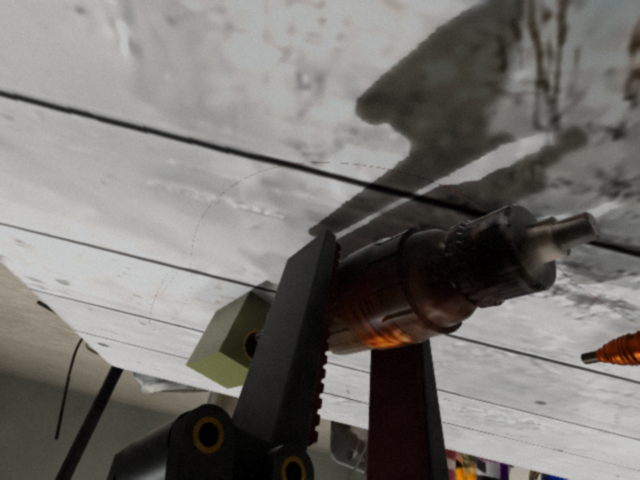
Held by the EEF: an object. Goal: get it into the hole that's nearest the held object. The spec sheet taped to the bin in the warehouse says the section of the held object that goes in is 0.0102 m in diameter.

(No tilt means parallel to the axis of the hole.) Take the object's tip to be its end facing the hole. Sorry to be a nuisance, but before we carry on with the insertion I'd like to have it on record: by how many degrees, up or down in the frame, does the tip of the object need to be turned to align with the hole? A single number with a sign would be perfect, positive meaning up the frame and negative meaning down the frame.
-1.7°
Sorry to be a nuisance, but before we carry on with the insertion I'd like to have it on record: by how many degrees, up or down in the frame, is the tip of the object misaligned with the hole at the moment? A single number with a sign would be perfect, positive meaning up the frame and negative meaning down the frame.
+1.7°
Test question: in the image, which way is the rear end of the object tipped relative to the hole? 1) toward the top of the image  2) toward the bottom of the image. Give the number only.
2
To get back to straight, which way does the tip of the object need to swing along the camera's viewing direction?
Away from the camera
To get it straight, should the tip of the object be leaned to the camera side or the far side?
Lean it 3.1° to the far side.
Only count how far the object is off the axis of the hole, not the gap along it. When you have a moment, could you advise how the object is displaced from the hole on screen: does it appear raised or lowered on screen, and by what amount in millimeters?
Raised, 3.8 mm
